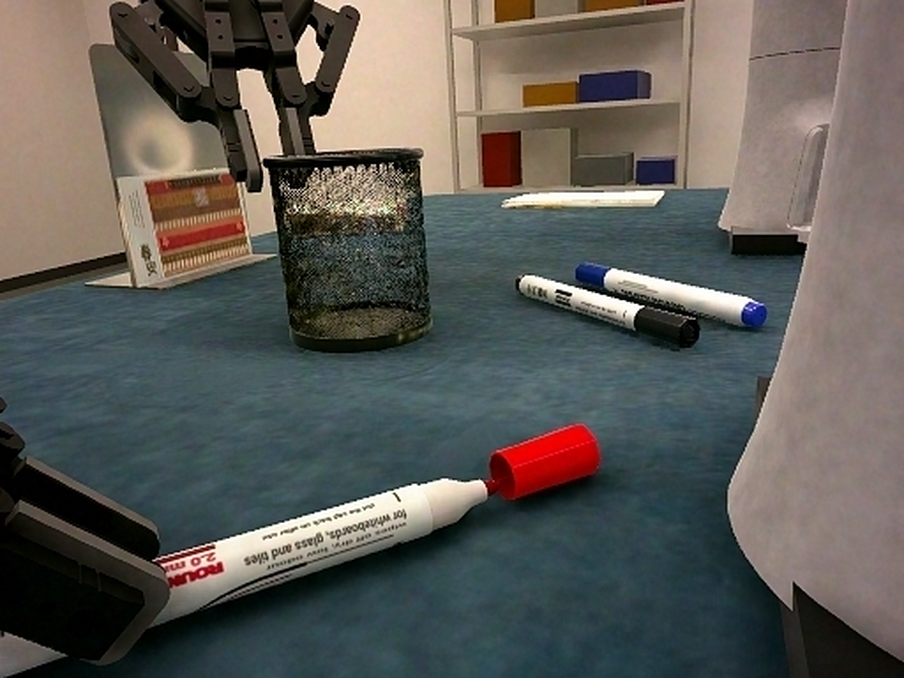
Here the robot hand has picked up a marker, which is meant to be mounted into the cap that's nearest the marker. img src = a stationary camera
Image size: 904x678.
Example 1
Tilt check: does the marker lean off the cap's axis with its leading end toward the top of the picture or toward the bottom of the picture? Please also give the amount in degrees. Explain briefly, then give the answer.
Leading end at [499, 484]
50 mm back along its center line: [342, 533]
If it were straight, that would be at [343, 538]
The difference has a component of 4.6 px toward the top of the picture
At about 3.81 px/mm, that's 4.6 / 3.81 = 1.2 mm
Its rear end leans asin(1.2 / 50) = 1° that way, so its leading end points toward the bottom of the picture
Final answer: Down, 1°

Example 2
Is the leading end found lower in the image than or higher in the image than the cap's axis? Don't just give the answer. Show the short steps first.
Leading end at [499, 484], cap at [502, 475]
Gap along the axis ≈ 2.3 mm
Pushed straight in, it lands at [505, 482]
Its miss has a component of 7.5 px toward the bottom of the picture
Scale that way ≈ 3.36 px/mm
Offset = 7.5 / 3.36 = 2.2 mm
Final answer: Lower

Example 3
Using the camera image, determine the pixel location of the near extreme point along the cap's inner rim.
[512, 472]

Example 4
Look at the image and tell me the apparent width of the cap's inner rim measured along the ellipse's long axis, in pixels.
45 px

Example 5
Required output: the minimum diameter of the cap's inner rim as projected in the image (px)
20 px

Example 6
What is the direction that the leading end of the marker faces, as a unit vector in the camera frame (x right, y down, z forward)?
[0.88, -0.17, 0.45]

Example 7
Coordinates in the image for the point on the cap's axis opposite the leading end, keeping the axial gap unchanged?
[495, 478]
